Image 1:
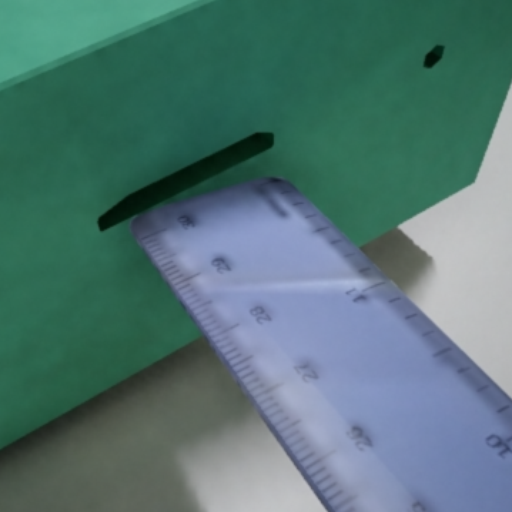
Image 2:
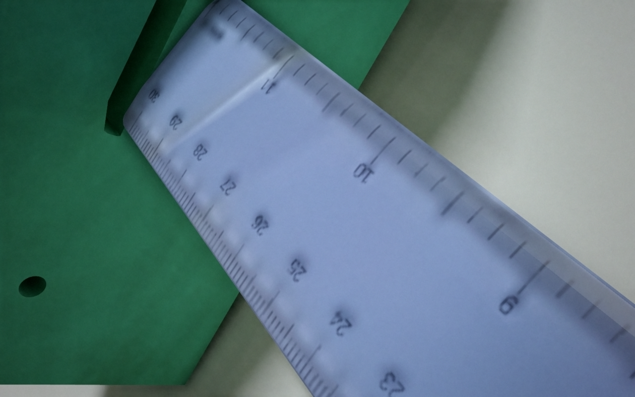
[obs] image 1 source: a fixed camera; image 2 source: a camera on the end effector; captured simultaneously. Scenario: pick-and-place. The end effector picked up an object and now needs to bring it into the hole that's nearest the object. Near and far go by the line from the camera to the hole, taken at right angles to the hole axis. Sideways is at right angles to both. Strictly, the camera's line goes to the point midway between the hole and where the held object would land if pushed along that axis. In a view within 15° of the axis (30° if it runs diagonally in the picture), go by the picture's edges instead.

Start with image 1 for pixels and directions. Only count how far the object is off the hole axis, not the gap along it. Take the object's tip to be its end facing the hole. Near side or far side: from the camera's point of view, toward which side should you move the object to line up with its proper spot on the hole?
Near side
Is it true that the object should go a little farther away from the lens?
No
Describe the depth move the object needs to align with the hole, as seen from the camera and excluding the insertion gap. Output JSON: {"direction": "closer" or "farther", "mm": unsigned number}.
{"direction": "closer", "mm": 3.5}
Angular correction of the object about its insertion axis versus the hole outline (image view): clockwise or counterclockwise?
counterclockwise
